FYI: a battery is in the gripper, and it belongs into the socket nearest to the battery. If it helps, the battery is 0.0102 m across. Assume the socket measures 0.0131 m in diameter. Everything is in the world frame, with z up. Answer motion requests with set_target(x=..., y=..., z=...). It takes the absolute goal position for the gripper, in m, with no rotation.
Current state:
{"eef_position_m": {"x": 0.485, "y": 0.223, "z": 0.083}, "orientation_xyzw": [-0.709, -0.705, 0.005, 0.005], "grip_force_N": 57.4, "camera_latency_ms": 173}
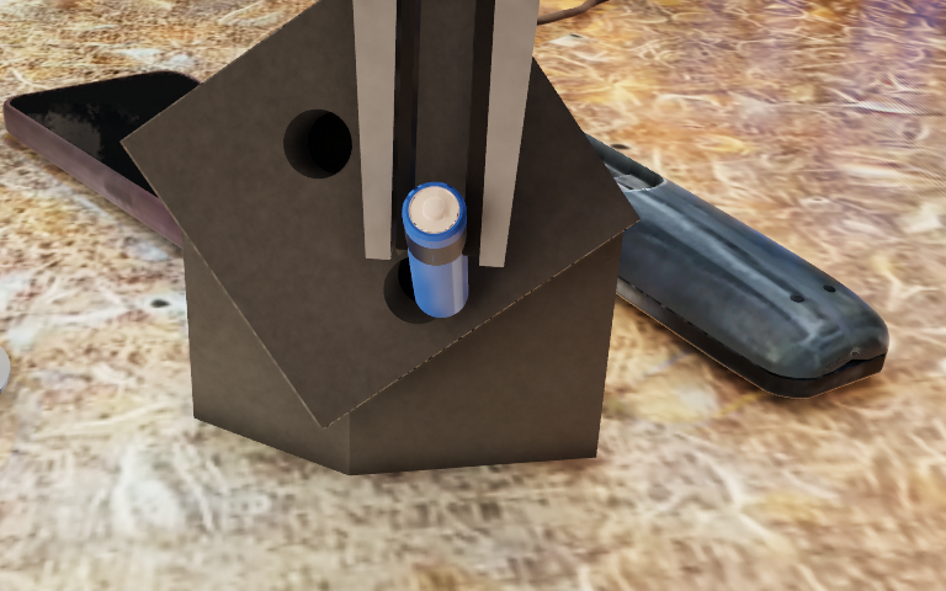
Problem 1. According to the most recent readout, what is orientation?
[-0.709, -0.705, 0.005, 0.005]
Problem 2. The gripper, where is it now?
{"x": 0.485, "y": 0.223, "z": 0.083}
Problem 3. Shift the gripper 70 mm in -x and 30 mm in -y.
set_target(x=0.415, y=0.193, z=0.083)
